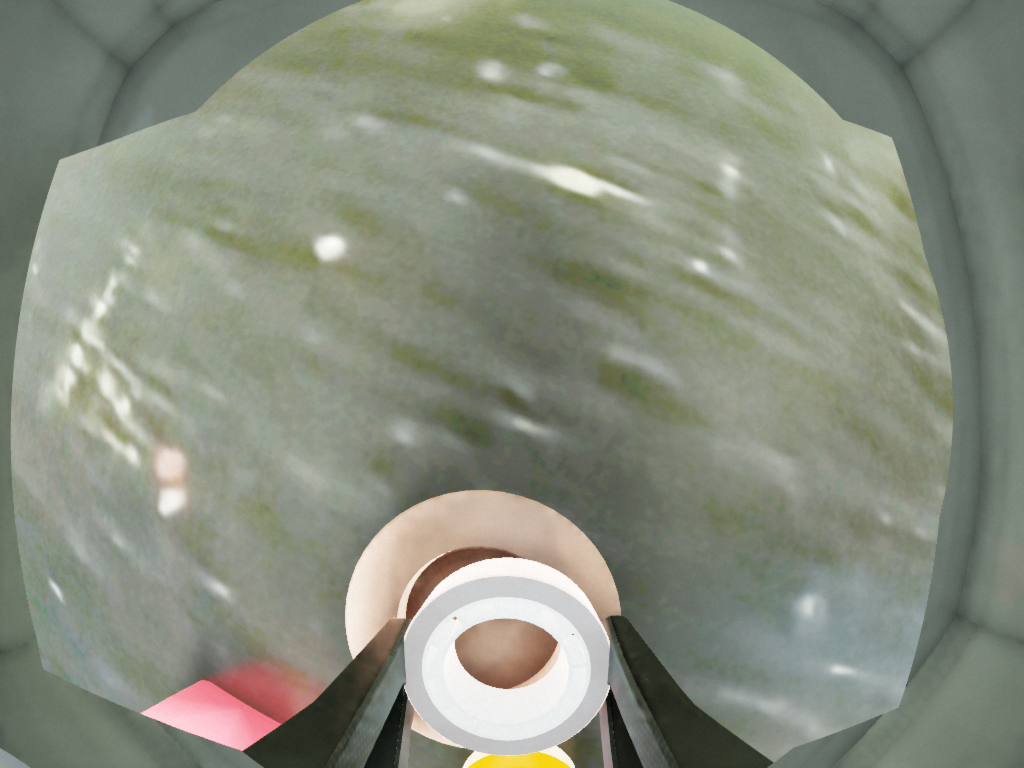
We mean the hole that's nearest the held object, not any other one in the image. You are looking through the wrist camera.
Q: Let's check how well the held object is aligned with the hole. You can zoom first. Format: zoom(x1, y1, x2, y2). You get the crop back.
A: zoom(310, 398, 680, 768)
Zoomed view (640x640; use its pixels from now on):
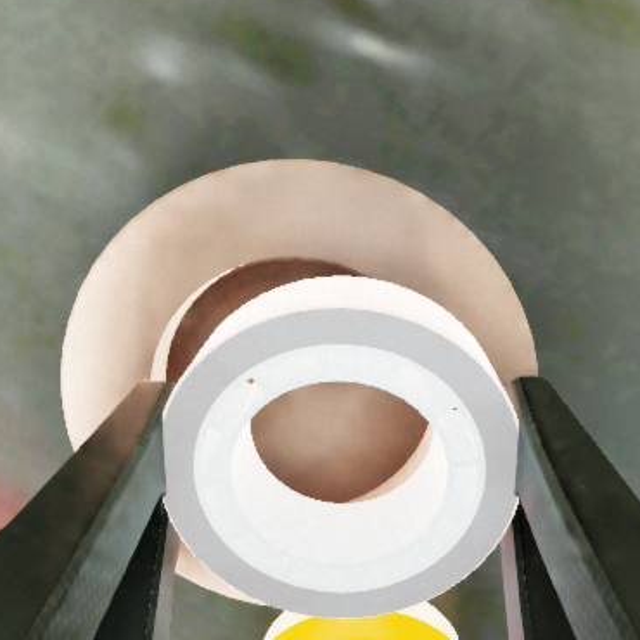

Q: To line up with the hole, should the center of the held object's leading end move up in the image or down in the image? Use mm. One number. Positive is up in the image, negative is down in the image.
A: 0.7

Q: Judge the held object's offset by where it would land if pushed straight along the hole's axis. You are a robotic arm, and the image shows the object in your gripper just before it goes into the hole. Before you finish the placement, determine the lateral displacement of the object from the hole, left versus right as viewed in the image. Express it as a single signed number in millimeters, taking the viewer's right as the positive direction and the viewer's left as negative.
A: +7.7 mm

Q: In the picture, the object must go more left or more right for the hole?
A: More left

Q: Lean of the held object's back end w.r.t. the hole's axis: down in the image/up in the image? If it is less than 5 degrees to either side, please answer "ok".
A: Down

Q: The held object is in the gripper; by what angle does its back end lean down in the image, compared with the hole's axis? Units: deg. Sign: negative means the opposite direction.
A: 7.5
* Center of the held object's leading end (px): [341, 425]
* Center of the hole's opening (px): [294, 398]
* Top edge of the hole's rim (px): [294, 256]
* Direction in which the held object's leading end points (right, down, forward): [0.01, 0.18, 0.98]

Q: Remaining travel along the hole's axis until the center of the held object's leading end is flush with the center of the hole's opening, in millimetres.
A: Hard to tell from nearly end-on: roughly 11 to 25 mm. A look from the side would help.
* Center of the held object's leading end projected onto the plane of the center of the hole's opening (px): [343, 403]
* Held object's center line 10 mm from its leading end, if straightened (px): [340, 444]
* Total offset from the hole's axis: 7.7 mm
